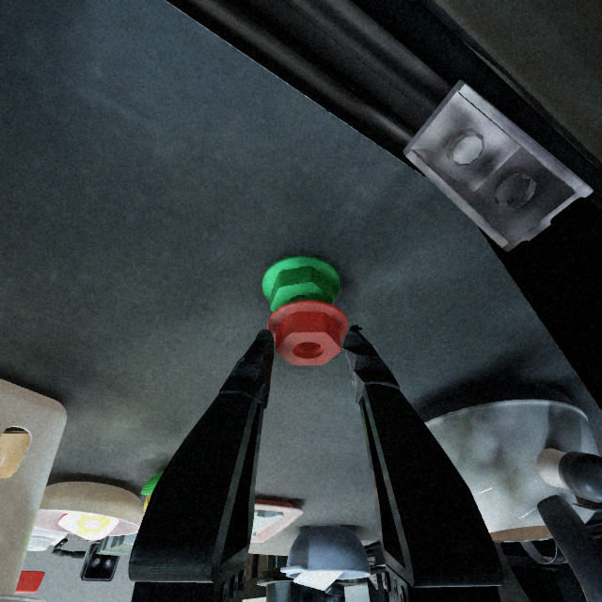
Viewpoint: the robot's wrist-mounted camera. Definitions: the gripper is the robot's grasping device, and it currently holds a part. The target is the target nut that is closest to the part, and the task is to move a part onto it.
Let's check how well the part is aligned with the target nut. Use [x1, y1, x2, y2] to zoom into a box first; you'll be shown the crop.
[260, 250, 390, 380]
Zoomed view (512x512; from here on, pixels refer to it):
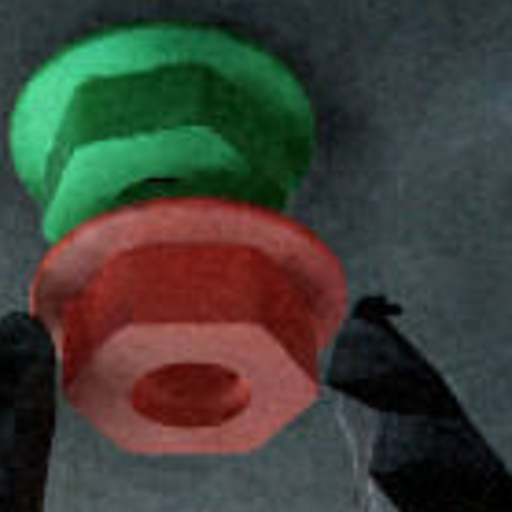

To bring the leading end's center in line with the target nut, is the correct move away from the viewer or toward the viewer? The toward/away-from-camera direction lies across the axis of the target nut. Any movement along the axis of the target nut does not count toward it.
Toward

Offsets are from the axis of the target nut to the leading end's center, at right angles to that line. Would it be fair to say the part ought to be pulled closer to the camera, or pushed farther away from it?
pulled

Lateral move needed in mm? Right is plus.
-2.3 mm

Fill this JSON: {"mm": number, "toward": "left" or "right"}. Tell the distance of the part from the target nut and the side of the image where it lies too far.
{"mm": 2.3, "toward": "right"}

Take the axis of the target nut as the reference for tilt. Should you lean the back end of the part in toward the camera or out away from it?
toward

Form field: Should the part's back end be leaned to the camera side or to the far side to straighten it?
The back end should be leaned 3° to the camera side.
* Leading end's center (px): (188, 296)
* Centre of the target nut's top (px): (164, 218)
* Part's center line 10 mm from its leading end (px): (190, 373)
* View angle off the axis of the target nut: 46°
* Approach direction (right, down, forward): [-0.01, -0.71, 0.70]
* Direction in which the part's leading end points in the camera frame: [-0.01, -0.75, 0.66]
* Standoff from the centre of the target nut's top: 3.5 mm
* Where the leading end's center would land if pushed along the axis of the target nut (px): (187, 272)
